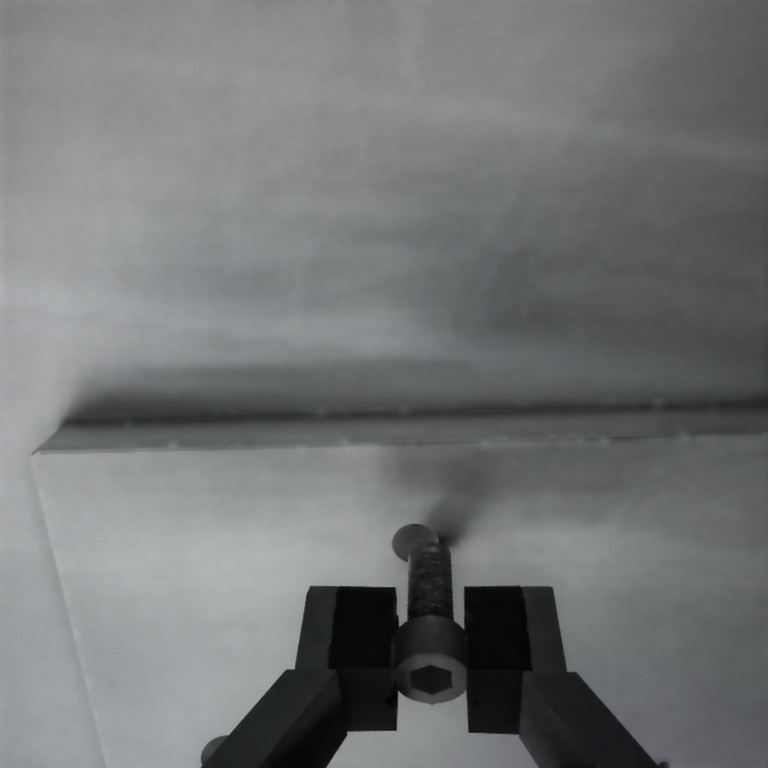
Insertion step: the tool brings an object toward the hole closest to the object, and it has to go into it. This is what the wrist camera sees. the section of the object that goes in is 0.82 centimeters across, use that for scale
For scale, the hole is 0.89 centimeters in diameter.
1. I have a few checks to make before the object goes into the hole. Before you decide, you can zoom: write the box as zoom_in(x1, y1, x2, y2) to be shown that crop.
zoom_in(330, 480, 540, 690)
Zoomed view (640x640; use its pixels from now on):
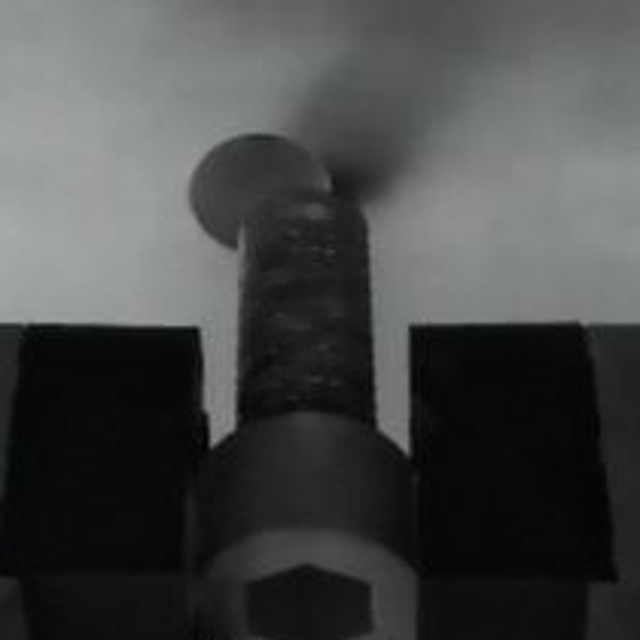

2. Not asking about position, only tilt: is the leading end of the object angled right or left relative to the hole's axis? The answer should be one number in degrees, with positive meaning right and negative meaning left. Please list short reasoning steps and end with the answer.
Leading end at (303, 229)
20 mm back along its center line: (307, 483)
If it were straight, that would be at (301, 435)
The difference has a component of 6.9 px right
At about 17.91 px/mm, that's 6.9 / 17.91 = 0.4 mm
Its tail end leans asin(0.4 / 20) = 1° that way, so its leading end points left
So: -1

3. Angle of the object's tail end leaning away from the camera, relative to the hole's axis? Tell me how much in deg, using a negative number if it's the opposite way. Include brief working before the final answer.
If it were straight, the object would be seen about 34° from end-on
It's seen about 44° from end-on
Its tail end leans 44 - 34 = 10° away from the camera, so its leading end points toward the camera
So: 10

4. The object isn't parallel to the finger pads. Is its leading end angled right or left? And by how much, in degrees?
1° left
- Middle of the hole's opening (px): (260, 195)
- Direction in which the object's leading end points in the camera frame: [0.04, -0.52, 0.85]
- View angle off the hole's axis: 33°
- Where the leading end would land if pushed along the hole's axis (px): (303, 195)
